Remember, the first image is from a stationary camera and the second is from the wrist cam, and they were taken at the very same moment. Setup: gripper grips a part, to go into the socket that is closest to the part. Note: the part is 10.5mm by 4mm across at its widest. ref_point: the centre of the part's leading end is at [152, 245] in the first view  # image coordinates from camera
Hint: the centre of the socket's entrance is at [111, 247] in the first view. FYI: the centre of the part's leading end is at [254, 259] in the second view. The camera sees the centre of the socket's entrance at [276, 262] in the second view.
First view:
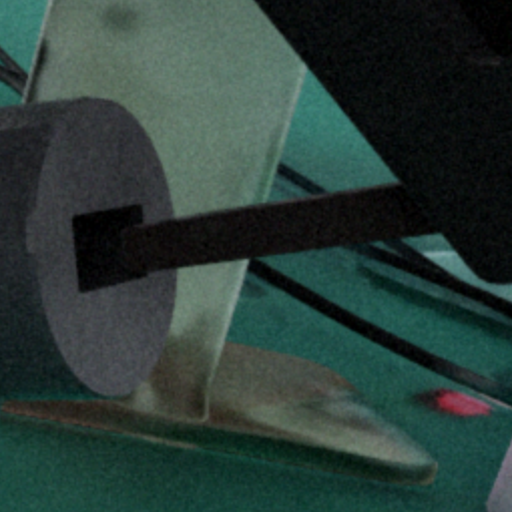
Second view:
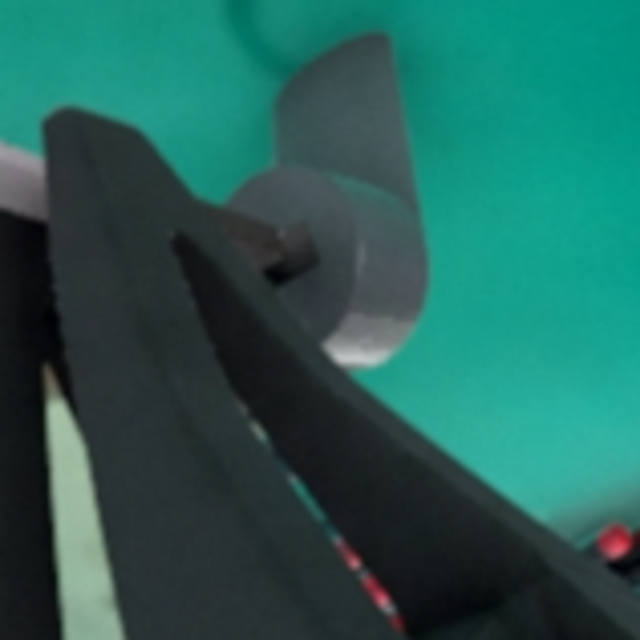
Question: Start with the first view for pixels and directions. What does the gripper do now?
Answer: Swing the part's tail end 4 degrees down in the image and 11 degrees away from the camera, pivoting on its leading end. Then guide it straight in.
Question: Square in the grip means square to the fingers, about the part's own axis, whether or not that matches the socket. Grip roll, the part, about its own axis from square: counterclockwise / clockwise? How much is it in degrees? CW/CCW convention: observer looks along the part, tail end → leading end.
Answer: 0 degrees
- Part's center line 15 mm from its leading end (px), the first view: [297, 224]
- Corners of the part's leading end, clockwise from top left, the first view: [111, 230], [183, 215], [190, 258], [119, 275]
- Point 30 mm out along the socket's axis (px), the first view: [445, 226]
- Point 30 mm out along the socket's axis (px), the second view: [107, 223]
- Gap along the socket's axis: 3.8 mm
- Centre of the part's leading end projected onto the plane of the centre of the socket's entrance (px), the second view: [273, 263]
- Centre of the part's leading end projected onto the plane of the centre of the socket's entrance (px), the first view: [114, 247]
